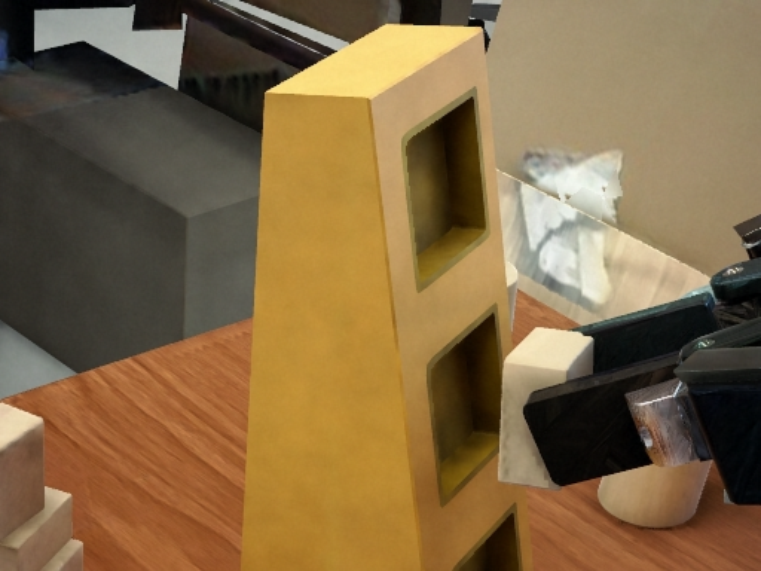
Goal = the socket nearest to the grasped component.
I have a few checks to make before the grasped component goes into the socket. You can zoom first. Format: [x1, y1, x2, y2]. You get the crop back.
[290, 240, 620, 570]
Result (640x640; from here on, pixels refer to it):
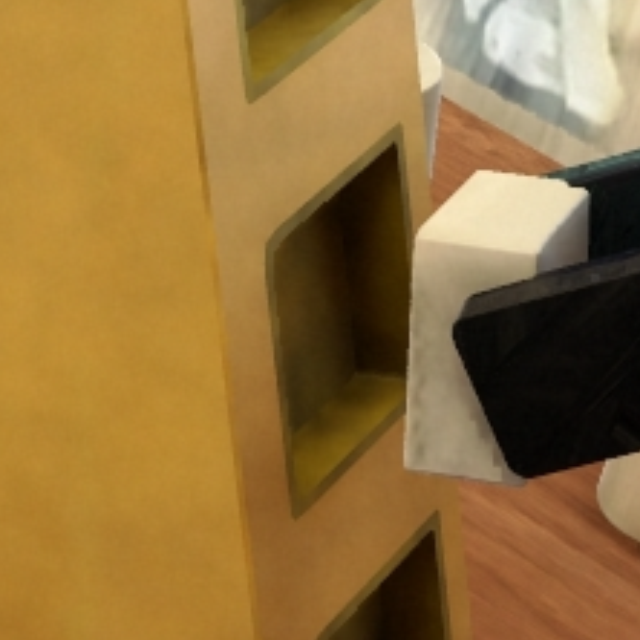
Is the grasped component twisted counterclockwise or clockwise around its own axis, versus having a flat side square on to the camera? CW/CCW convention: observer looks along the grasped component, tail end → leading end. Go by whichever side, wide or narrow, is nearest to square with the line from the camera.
counterclockwise
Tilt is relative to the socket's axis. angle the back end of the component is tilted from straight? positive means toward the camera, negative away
-12°
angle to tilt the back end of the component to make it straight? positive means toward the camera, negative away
+12°
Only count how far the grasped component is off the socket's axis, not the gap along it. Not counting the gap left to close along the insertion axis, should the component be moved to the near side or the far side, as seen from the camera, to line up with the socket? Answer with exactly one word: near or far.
far
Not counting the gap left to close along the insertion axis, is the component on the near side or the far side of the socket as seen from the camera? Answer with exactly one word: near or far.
near
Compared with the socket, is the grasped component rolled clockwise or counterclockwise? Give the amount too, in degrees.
clockwise, 10°
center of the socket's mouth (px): [348, 319]
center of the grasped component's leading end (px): [439, 317]
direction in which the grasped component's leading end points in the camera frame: [-0.95, -0.10, 0.30]
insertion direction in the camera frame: [-0.87, -0.09, 0.48]
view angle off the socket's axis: 64°
